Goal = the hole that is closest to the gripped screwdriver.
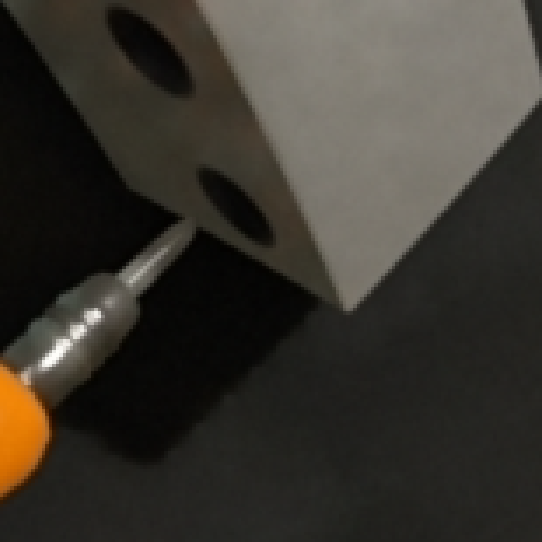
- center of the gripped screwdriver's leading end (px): (197, 218)
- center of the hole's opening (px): (235, 207)
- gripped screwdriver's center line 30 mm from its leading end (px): (44, 365)
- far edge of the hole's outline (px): (224, 217)
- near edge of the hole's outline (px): (247, 196)
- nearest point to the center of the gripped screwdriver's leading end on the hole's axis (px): (207, 235)
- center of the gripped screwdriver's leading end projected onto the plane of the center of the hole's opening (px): (225, 190)
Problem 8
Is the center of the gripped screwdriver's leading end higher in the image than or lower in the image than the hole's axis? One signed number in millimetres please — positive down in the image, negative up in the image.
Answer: -2.6
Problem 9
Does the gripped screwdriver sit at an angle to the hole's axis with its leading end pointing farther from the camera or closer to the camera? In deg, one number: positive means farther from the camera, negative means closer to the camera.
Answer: 12
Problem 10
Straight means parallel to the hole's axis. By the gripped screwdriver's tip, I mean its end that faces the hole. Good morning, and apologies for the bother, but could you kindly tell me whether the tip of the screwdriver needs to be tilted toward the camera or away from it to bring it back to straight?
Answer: Toward
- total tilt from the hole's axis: 12 degrees
